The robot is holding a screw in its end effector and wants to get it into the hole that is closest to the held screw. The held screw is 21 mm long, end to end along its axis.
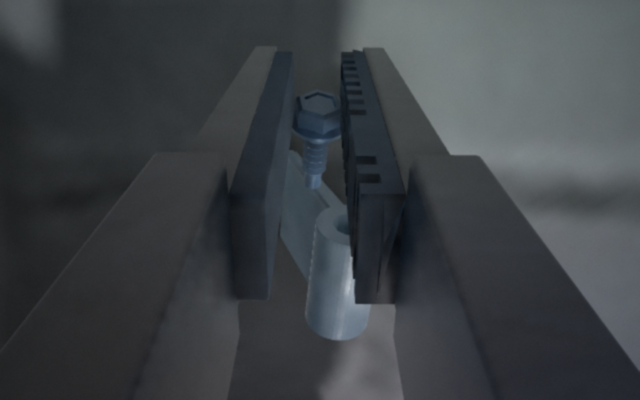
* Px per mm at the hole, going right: 4.7
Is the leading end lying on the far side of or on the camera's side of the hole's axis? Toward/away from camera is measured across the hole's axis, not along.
Camera's side
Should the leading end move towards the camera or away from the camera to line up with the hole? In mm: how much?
3 mm away
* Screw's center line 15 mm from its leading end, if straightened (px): (318,120)
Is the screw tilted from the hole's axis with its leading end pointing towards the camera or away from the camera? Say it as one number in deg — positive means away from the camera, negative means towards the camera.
11
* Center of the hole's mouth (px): (351,224)
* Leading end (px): (311,188)
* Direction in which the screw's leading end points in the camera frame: [-0.08, 0.71, 0.70]
